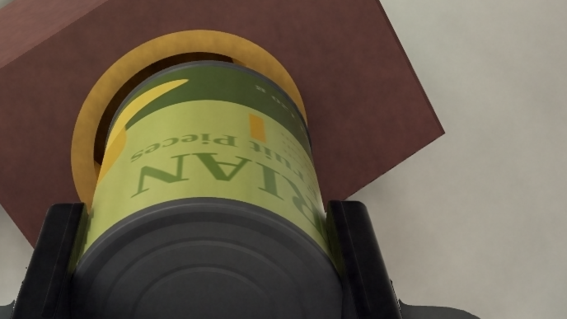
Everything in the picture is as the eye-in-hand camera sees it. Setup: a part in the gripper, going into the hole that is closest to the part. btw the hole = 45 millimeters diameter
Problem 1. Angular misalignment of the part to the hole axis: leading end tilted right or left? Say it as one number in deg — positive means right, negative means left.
16

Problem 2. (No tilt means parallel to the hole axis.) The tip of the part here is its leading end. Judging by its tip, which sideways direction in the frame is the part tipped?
Right

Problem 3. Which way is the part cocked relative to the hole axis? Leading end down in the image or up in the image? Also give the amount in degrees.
up, 5°

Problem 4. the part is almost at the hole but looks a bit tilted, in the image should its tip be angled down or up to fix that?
its tip should be angled down.

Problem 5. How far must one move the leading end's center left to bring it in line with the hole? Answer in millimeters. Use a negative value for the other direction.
0

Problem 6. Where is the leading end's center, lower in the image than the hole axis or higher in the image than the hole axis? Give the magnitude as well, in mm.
higher, 2 mm

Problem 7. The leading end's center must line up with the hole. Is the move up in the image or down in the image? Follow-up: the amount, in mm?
down, 2 mm
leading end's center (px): (208, 156)
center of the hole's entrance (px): (193, 149)
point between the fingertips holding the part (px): (206, 247)
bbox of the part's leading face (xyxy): [105, 59, 311, 246]
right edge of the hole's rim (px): (287, 140)
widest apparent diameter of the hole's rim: 201 px
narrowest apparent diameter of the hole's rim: 181 px
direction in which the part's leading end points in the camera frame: [0.03, -0.36, 0.93]
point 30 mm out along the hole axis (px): (232, 201)
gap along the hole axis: 11 mm
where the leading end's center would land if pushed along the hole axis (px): (194, 139)
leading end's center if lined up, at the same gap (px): (206, 167)
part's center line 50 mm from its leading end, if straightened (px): (290, 264)
